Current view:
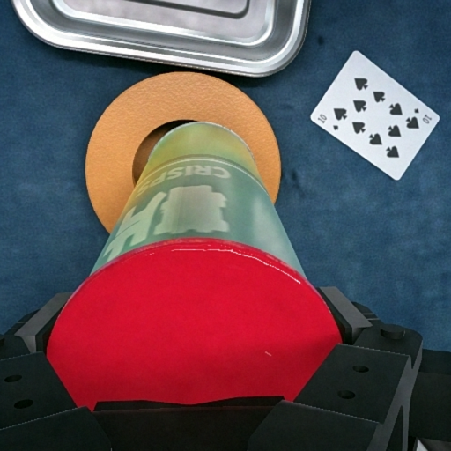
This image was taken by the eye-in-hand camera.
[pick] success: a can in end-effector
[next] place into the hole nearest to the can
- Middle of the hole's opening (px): (186, 173)
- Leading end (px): (201, 178)
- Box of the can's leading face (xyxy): [145, 121, 257, 230]
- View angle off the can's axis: 14.0 degrees
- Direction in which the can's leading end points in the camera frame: [-0.04, -0.33, 0.94]

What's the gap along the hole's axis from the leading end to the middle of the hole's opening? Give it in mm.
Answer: Hard to tell from nearly end-on: roughly 1 to 35 mm. A side view would settle it.
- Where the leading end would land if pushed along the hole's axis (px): (198, 173)

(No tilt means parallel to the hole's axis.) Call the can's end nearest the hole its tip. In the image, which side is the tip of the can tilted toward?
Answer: Right

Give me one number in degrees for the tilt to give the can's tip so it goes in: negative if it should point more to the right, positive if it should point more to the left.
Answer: +6.2°

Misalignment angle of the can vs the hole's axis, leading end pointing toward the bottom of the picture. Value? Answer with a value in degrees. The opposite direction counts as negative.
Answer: -6.6

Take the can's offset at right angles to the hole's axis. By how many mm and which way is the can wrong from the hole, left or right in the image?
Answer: 7.9 mm right

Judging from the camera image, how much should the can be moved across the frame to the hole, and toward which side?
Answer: 7.9 mm toward the left
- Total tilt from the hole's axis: 9.1 degrees
